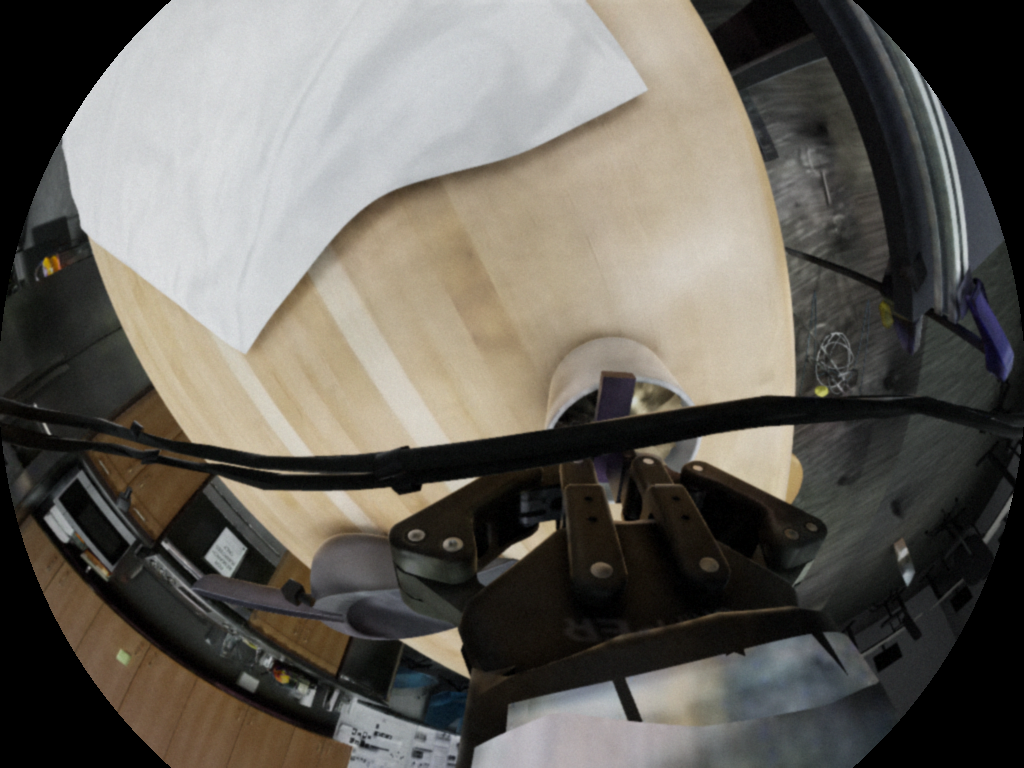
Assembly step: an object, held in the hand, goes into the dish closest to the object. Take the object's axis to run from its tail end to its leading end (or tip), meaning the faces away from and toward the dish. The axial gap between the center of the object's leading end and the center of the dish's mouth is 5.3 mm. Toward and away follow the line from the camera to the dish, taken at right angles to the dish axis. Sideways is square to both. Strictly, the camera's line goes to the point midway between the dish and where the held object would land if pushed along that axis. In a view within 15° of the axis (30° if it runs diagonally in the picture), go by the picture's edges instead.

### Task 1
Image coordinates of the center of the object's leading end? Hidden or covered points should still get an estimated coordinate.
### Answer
(607, 426)
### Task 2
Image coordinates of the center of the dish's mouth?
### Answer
(625, 449)
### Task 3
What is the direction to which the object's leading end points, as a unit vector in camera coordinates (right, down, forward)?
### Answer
[0.09, -0.37, 0.93]
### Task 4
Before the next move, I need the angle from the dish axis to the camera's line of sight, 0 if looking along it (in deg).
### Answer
42
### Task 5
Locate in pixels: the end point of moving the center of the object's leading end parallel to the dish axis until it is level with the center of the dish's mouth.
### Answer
(606, 420)
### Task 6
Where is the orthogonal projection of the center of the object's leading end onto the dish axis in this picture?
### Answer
(626, 456)
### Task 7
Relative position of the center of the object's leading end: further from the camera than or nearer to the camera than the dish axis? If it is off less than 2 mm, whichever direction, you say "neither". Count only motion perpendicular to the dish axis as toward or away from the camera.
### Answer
nearer
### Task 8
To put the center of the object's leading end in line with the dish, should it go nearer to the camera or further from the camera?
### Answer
further
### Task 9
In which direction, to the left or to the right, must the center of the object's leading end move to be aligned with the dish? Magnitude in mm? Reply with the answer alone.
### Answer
5 mm right
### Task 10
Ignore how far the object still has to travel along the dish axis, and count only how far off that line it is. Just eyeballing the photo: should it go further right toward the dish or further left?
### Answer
It should go further right.
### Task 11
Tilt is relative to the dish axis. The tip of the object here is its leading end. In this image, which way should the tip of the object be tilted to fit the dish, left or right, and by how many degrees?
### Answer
Right, 2 degrees
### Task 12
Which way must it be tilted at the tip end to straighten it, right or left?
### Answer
right
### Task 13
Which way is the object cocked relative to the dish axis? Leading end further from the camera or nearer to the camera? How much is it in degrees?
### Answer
8° further
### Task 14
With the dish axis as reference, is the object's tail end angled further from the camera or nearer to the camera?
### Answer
nearer
